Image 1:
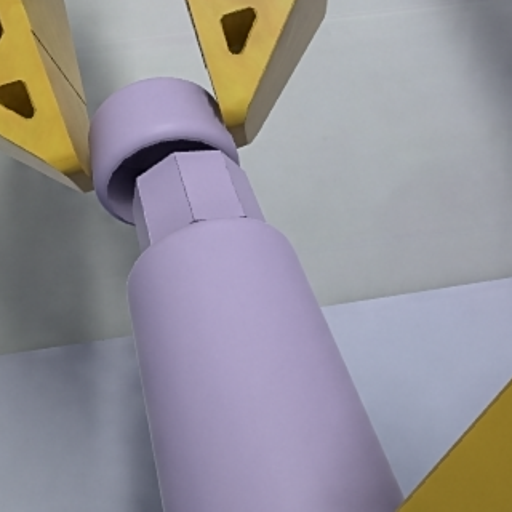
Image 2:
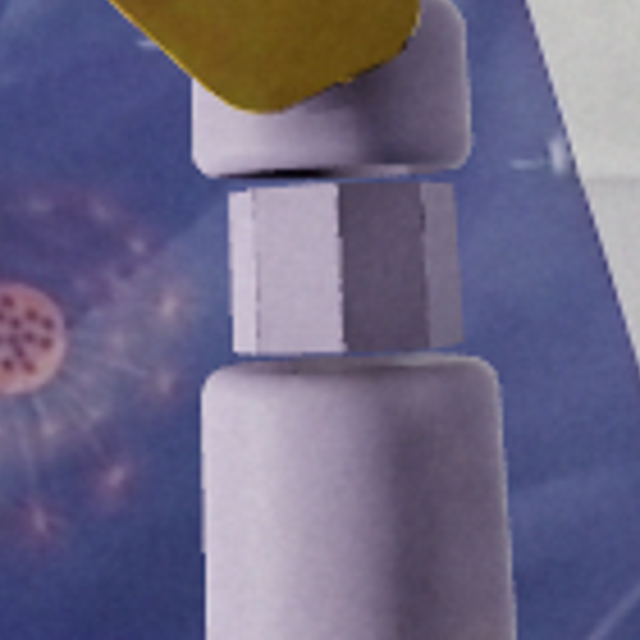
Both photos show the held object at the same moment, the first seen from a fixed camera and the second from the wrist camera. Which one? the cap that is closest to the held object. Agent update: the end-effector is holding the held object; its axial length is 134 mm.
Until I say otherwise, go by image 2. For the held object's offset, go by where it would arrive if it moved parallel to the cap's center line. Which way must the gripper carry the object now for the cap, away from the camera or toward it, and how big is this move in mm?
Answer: Away from the camera, 2.3 mm.
